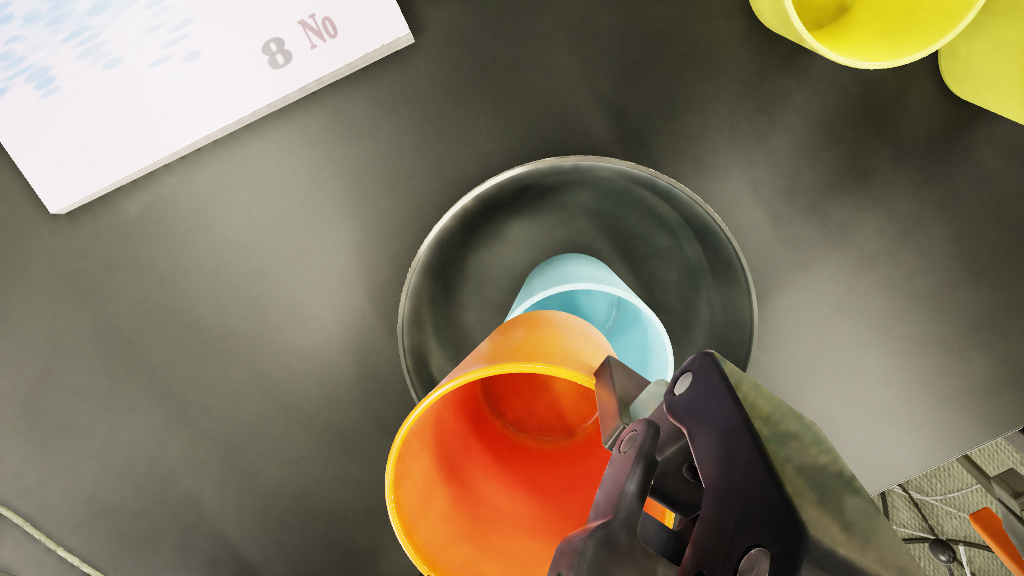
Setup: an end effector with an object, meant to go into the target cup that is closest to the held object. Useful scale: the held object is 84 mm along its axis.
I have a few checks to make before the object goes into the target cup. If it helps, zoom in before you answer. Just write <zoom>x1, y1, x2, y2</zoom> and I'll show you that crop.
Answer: <zoom>190, 16, 750, 576</zoom>
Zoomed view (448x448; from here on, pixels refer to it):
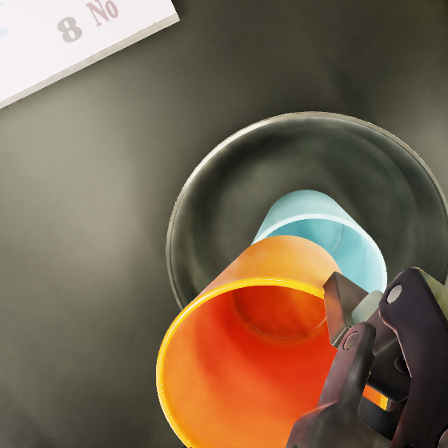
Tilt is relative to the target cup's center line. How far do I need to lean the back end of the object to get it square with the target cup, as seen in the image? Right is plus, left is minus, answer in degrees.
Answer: 4.5°
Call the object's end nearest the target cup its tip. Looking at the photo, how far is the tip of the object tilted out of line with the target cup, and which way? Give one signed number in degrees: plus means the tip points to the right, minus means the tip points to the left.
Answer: 4.5°
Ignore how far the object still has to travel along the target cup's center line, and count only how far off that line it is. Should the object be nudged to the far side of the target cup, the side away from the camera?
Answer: Yes
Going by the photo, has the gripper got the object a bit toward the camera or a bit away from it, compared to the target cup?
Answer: A bit toward the camera, 13.3 mm.
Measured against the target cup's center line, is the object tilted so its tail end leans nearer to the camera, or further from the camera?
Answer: nearer
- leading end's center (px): [285, 289]
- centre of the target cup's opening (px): [313, 283]
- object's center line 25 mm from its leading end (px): [282, 311]
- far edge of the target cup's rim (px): [318, 342]
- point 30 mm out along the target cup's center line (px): [317, 310]
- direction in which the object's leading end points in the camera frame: [0.11, -0.27, 0.96]
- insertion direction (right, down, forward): [0.03, -0.33, 0.94]
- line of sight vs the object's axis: 23.3°
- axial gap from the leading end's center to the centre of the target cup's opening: 30.4 mm
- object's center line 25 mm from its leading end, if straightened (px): [287, 315]
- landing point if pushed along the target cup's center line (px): [284, 262]
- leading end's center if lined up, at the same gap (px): [317, 311]
